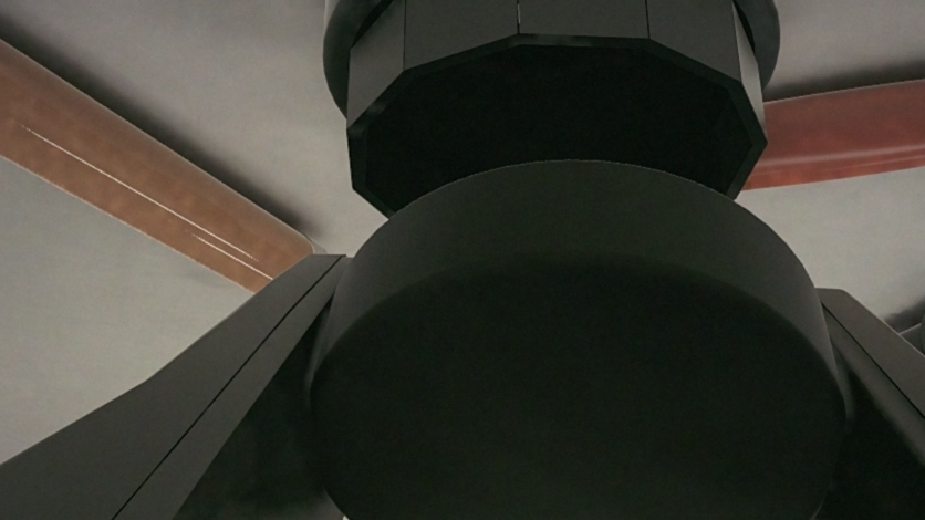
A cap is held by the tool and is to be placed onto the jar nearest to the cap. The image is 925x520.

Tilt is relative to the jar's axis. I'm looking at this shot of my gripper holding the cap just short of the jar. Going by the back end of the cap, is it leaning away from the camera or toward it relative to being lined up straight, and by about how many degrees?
Toward the camera, 23°

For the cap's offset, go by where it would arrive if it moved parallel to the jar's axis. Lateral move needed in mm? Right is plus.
-1.0 mm

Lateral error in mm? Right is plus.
1.0 mm

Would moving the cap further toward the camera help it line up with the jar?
Yes

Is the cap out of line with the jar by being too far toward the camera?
No

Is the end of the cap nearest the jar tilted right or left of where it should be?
right
